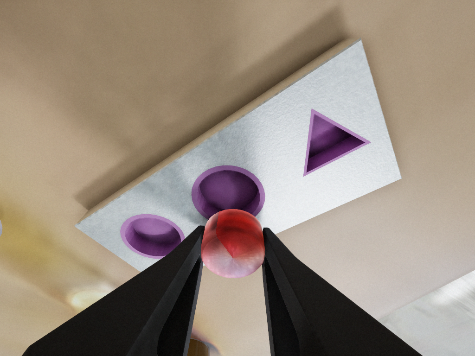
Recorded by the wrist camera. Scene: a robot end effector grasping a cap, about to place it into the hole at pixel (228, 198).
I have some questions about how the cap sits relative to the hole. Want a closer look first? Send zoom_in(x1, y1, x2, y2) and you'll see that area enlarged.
zoom_in(130, 140, 310, 320)
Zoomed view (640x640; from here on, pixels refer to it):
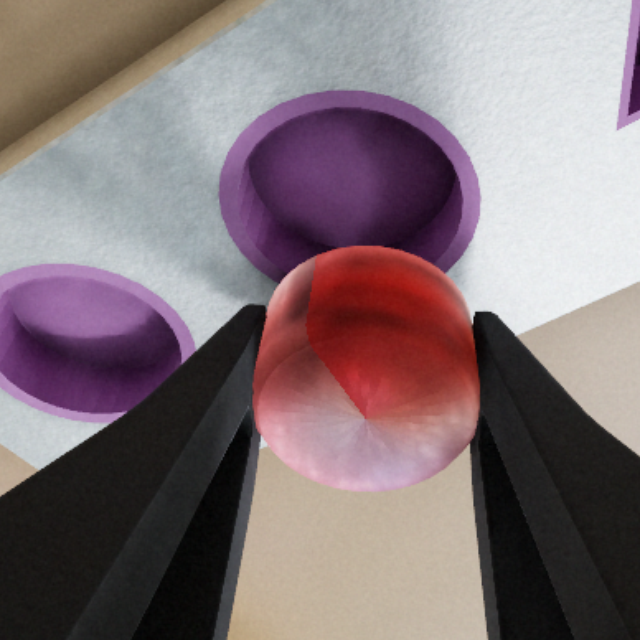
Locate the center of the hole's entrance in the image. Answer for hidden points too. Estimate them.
(350, 206)
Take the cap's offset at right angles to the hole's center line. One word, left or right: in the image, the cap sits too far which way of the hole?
right
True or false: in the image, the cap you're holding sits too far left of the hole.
False
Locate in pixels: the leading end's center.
(369, 331)
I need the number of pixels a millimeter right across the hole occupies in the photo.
6.8
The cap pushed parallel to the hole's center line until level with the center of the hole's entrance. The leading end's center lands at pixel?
(369, 309)
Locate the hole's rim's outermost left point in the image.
(235, 202)
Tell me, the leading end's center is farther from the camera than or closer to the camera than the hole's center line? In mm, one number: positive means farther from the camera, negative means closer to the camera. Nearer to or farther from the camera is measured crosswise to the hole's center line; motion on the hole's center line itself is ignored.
20.5
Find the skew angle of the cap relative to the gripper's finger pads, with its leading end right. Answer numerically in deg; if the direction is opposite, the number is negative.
-1
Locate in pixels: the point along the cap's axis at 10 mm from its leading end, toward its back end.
(367, 379)
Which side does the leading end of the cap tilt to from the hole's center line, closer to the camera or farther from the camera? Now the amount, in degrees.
4 deg farther
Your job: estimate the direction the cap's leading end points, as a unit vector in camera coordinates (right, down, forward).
[0.00, -0.46, 0.89]
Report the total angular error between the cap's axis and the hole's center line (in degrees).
4
